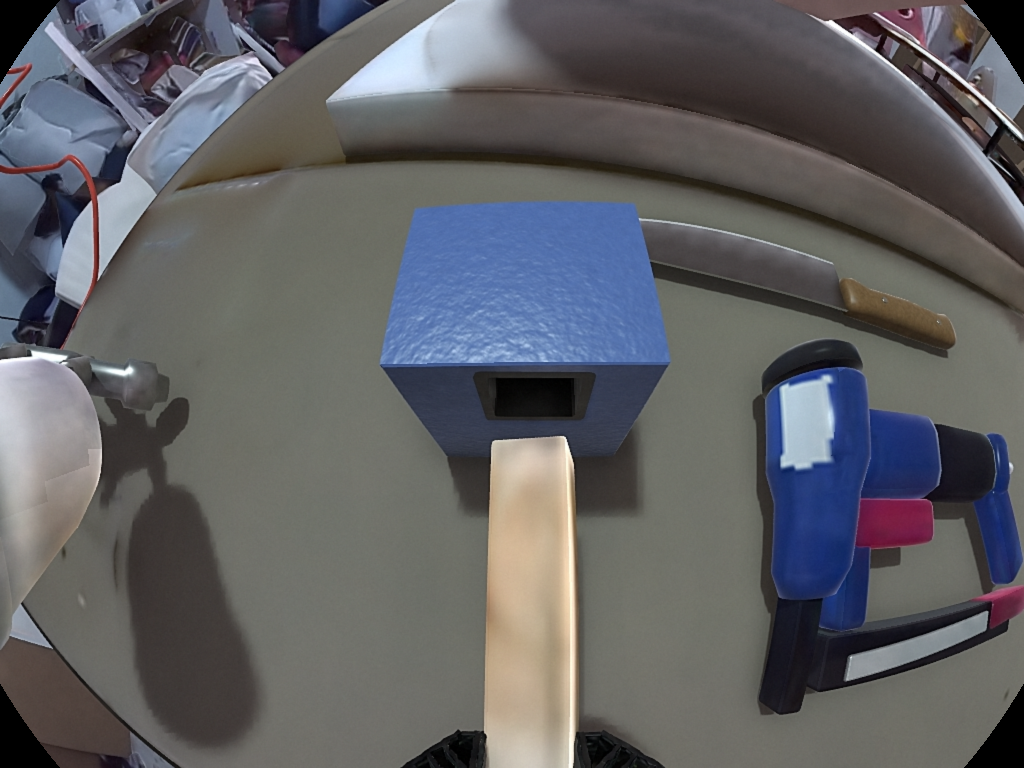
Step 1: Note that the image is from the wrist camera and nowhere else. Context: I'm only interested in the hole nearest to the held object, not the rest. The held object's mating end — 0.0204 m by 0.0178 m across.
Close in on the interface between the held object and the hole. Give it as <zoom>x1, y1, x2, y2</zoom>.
<zoom>310, 200, 820, 710</zoom>
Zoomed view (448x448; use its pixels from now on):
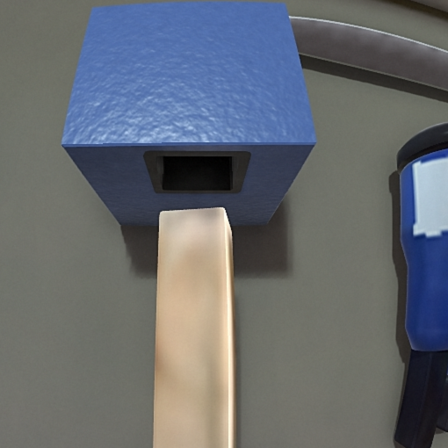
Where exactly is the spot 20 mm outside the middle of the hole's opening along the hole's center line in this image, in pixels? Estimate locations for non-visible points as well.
(197, 240)
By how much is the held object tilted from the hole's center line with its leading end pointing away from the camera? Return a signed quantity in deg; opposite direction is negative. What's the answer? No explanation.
+4
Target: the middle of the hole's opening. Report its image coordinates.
(197, 175)
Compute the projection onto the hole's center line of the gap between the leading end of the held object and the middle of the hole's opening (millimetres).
14.3
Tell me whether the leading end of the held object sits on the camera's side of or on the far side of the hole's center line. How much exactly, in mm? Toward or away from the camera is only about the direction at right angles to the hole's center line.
0.9 mm to the camera's side
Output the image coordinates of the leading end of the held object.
(197, 220)
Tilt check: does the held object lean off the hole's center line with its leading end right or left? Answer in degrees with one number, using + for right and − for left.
0
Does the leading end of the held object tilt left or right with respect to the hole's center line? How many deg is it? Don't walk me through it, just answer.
0°
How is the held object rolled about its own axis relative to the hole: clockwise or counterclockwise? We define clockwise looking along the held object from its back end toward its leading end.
Counterclockwise
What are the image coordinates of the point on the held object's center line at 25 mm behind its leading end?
(198, 308)
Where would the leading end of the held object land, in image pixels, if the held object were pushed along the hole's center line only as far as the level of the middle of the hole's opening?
(197, 173)
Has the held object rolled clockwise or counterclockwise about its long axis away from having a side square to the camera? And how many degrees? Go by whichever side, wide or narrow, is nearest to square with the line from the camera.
10° counterclockwise
